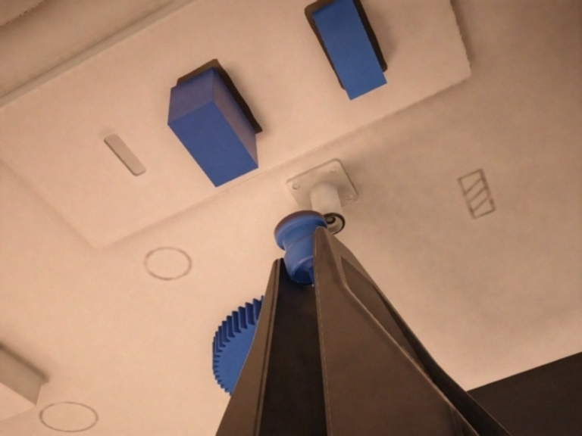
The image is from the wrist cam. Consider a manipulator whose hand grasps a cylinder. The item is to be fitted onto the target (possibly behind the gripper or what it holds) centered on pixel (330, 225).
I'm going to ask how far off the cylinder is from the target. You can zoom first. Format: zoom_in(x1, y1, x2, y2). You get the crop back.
zoom_in(220, 150, 370, 300)
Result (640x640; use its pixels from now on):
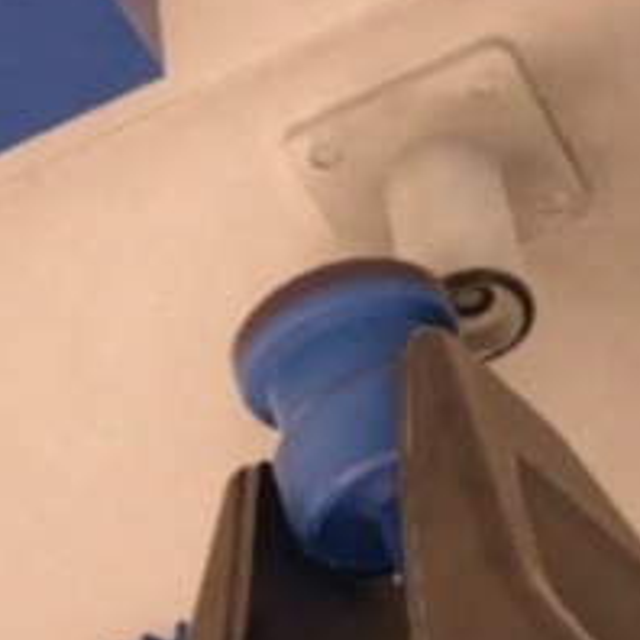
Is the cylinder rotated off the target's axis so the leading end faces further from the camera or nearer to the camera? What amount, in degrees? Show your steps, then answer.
If it were straight, the cylinder would be seen about 43° from end-on
It's seen about 54° from end-on
Its back end leans 54 - 43 = 11° further from the camera, so its leading end points nearer to the camera
=> Nearer, 11 degrees
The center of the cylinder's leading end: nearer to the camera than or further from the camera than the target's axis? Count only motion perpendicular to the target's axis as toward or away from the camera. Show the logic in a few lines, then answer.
Leading end at x=338, y=328, target at x=474, y=321
Gap along the axis ≈ 4.3 mm
Pushed straight on, it lands at x=331, y=284
Its miss has a component of 64.8 px nearer to the camera
Scale that way ≈ 11.21 px/mm
Offset = 64.8 / 11.21 = 5.8 mm
=> Nearer
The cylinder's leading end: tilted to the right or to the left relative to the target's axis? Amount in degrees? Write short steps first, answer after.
Leading end at x=338, y=328
10 mm back along its center line: x=383, y=451
If it were straight, that would be at x=357, y=437
The difference has a component of 22.3 px to the right
At about 16.27 px/mm, that's 22.3 / 16.27 = 1.4 mm
Its back end leans asin(1.4 / 10) = 8° that way, so its leading end points to the left
=> Left, 8 degrees
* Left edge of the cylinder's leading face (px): x=229, y=363
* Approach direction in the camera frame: [-0.10, -0.66, 0.75]
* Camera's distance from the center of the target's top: 17.0 cm
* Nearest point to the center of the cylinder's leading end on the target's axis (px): x=484, y=365
